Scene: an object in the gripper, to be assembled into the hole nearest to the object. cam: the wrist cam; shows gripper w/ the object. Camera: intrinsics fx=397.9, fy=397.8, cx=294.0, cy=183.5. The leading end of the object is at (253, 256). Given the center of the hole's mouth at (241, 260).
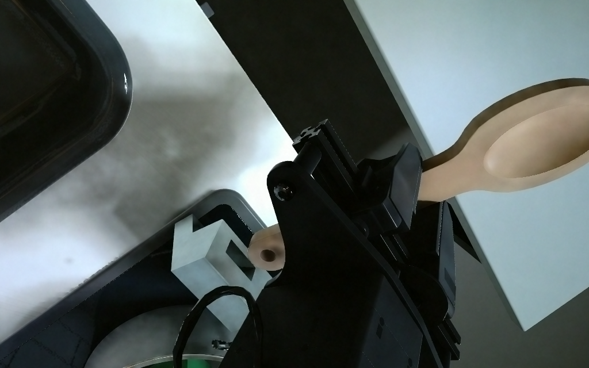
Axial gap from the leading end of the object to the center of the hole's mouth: 6 mm
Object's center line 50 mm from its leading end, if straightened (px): (346, 220)
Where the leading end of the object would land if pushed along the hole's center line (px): (243, 260)
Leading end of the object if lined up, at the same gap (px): (250, 256)
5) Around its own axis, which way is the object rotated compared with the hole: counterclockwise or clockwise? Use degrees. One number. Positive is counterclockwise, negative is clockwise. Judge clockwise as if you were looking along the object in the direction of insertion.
0.5
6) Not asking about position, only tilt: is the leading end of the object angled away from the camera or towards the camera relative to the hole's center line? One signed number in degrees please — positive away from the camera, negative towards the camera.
-0.4
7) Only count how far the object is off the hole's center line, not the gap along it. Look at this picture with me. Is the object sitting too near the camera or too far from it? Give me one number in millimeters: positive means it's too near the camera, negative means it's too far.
-2 mm
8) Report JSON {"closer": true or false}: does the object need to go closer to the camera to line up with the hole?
{"closer": true}
